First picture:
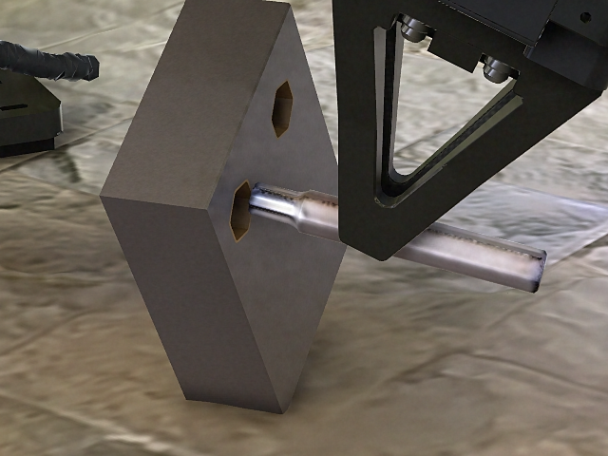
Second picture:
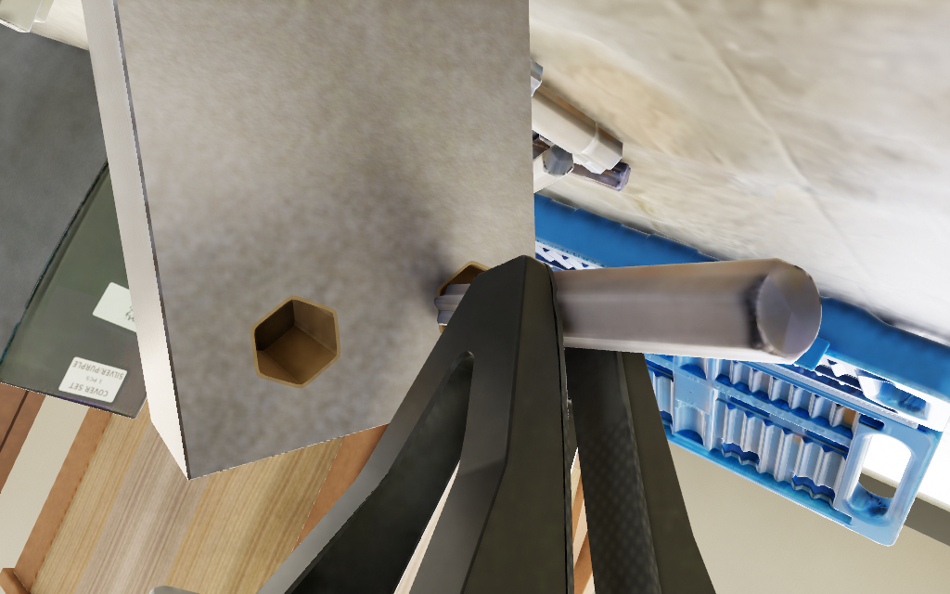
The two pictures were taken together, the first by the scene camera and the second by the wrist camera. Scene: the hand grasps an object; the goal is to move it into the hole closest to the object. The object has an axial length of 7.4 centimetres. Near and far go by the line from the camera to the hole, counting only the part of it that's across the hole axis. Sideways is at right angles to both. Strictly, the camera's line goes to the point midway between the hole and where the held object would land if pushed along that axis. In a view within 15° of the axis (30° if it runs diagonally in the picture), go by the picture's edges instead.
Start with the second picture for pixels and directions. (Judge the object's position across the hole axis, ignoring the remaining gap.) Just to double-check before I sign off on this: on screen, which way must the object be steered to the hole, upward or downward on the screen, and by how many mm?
Upward, 2 mm
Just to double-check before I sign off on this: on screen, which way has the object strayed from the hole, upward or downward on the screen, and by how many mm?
Downward, 2 mm
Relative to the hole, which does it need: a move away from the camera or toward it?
away
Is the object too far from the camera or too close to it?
Too close to the camera, by 4 mm.
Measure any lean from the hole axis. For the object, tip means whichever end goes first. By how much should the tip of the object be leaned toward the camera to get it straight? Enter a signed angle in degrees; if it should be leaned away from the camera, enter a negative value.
8°
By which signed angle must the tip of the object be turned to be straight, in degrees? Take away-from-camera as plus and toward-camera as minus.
-8°
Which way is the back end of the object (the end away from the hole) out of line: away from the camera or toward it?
Toward it
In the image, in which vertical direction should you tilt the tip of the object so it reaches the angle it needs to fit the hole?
Up
